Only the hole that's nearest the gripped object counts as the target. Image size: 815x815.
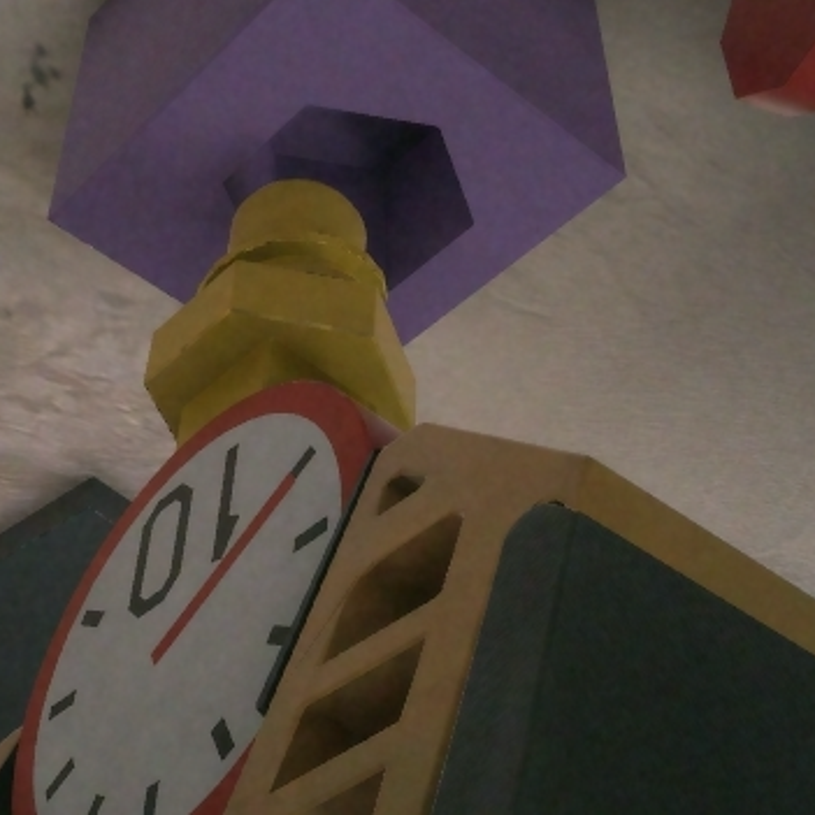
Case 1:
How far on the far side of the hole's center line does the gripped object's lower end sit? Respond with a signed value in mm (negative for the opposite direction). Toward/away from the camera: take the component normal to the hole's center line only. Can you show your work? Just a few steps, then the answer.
Leading end at x=299, y=224, hole at x=349, y=203
Gap along the axis ≈ 7.9 mm
Pushed straight in, it lands at x=301, y=179
Its miss has a component of 23.0 px closer to the camera
Scale that way ≈ 6.68 px/mm
Offset = 23.0 / 6.68 = 3.4 mm
Answer: -3.4
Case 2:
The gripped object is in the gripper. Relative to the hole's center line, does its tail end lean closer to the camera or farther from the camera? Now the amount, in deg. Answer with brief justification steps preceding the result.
If it were straight, the gripped object would be seen about 41° from end-on
It's seen about 39° from end-on
Its tail end leans 41 - 39 = 2° closer to the camera, so its leading end points farther from the camera
Answer: closer, 2°
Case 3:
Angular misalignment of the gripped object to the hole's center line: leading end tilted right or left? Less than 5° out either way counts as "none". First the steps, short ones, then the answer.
Leading end at x=299, y=224
50 mm back along its center line: x=260, y=575
If it were straight, that would be at x=284, y=585
The difference has a component of 23.2 px left
At about 11.1 px/mm, that's 23.2 / 11.1 = 2.1 mm
Its tail end leans asin(2.1 / 50) = 2° that way, so its leading end points right
Answer: none
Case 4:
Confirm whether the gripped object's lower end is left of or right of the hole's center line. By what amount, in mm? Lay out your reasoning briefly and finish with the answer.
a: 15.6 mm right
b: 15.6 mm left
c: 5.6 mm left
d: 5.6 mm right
Leading end at x=299, y=224, hole at x=349, y=203
Gap along the axis ≈ 7.9 mm
Pushed straight in, it lands at x=301, y=179
Its miss has a component of 48.4 px left
Scale that way ≈ 8.64 px/mm
Offset = 48.4 / 8.64 = 5.6 mm
Answer: c
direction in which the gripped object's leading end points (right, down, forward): [0.10, -0.69, 0.72]
